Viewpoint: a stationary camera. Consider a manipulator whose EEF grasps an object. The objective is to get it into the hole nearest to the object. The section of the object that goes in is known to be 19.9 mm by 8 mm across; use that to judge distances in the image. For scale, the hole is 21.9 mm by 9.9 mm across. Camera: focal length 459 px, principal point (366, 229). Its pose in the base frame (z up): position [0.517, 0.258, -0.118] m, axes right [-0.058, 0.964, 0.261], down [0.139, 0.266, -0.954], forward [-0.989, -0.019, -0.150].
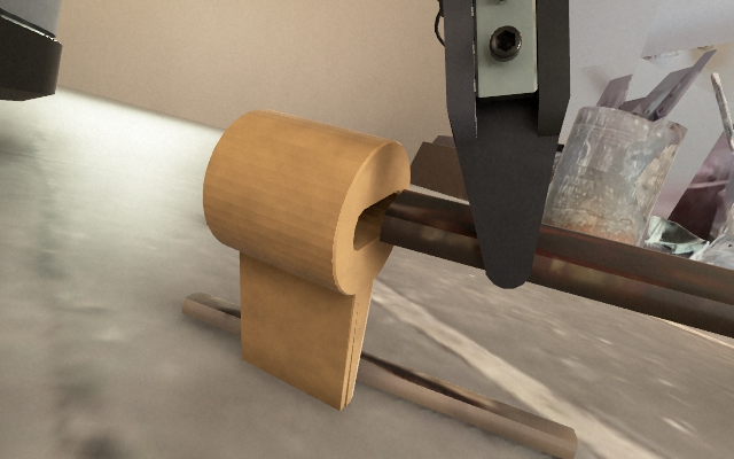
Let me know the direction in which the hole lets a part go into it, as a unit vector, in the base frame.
[-0.37, -0.93, 0.00]
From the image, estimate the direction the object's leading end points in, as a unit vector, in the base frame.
[-0.20, -0.98, -0.04]
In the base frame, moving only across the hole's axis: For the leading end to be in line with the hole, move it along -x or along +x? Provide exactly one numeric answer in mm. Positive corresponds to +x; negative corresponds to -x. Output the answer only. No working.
1.5
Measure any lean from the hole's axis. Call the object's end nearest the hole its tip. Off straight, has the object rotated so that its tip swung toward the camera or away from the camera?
Toward the camera
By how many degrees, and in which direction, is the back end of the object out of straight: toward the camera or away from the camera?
10°, away from the camera
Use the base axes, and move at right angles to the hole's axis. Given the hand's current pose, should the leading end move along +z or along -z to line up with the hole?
-z
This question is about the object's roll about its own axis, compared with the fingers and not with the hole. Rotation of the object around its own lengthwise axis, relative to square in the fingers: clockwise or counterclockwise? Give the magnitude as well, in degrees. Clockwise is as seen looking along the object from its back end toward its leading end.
17 deg counterclockwise
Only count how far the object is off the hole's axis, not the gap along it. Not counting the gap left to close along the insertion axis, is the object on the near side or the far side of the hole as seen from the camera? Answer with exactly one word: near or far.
far
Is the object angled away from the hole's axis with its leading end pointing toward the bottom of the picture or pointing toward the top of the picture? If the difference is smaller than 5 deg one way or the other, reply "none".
none
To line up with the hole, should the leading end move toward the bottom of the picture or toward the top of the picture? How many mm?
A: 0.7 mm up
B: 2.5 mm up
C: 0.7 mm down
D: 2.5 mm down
D
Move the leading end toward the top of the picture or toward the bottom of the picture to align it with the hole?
down
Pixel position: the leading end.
(392, 213)
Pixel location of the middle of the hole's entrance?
(377, 220)
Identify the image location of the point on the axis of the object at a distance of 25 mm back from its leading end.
(501, 242)
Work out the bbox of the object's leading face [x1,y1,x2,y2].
[379, 188, 404, 241]
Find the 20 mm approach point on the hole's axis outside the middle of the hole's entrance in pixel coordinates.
(459, 247)
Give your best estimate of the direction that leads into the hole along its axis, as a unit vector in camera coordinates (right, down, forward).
[-0.88, -0.30, 0.38]
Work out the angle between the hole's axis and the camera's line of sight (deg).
69
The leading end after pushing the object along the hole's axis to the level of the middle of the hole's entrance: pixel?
(382, 210)
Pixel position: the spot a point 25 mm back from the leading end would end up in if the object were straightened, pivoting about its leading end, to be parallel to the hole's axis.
(499, 247)
